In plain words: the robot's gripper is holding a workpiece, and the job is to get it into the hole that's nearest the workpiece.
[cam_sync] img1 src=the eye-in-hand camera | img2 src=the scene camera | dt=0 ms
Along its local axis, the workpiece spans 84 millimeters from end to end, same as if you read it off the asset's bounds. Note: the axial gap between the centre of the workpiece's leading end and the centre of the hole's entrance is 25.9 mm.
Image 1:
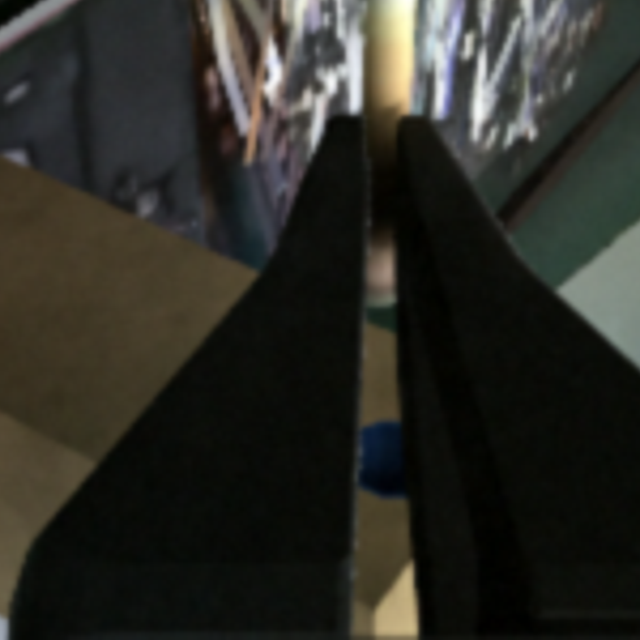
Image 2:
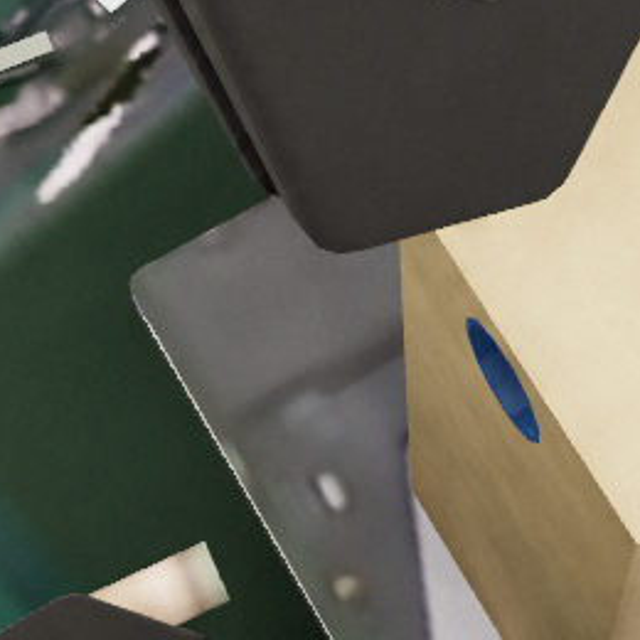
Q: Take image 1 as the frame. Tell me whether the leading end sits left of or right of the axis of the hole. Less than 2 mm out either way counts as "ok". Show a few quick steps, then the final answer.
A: Leading end at [377, 291], hole at [393, 458]
Gap along the axis ≈ 25.9 mm
Pushed straight in, it lands at [371, 459]
Its miss has a component of 22.8 px left
Scale that way ≈ 9.06 px/mm
Offset = 22.8 / 9.06 = 2.5 mm
Answer: Left
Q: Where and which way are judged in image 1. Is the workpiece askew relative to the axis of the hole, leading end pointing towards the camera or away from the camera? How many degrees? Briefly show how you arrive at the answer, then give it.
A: If it were straight, the workpiece would be seen about 45° from end-on
It's seen about 51° from end-on
Its rear end leans 51 - 45 = 6° away from the camera, so its leading end points towards the camera
Answer: Towards, 6°
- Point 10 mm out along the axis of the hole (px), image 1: [396, 397]
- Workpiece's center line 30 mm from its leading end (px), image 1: [388, 42]
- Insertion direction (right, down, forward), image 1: [-0.01, 0.80, 0.60]
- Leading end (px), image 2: [217, 570]
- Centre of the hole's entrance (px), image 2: [502, 380]
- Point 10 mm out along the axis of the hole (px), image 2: [390, 442]
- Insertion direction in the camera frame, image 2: [0.86, -0.45, 0.26]
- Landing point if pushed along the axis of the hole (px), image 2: [511, 404]
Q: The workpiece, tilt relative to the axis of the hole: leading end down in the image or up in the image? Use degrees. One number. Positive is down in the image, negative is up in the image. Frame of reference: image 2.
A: 4
